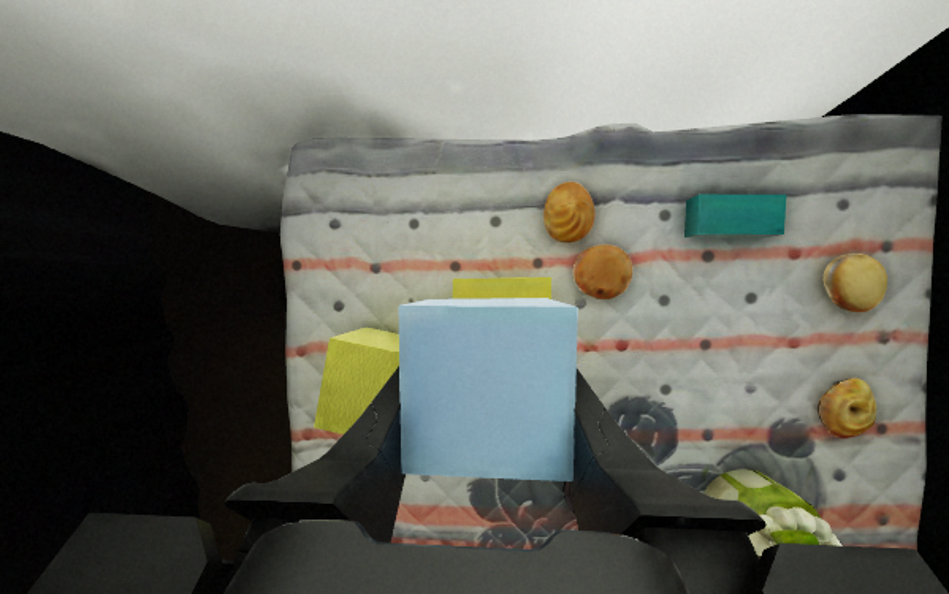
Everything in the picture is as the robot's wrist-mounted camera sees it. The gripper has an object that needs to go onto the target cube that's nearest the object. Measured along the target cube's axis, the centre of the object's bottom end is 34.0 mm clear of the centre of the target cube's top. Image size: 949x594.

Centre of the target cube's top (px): [501, 326]
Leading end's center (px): [487, 357]
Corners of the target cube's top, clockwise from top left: [451, 277], [552, 276], [551, 375], [451, 374]
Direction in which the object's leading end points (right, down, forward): [0.05, -0.08, 1.00]
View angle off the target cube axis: 6.1°
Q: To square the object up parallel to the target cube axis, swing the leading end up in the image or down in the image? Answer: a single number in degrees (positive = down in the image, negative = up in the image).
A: 1.5
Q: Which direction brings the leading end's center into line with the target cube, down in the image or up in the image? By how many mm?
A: 12.5 mm up
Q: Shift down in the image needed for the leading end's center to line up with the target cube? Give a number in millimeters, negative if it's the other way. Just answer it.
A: -12.5
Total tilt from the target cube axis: 1.5°
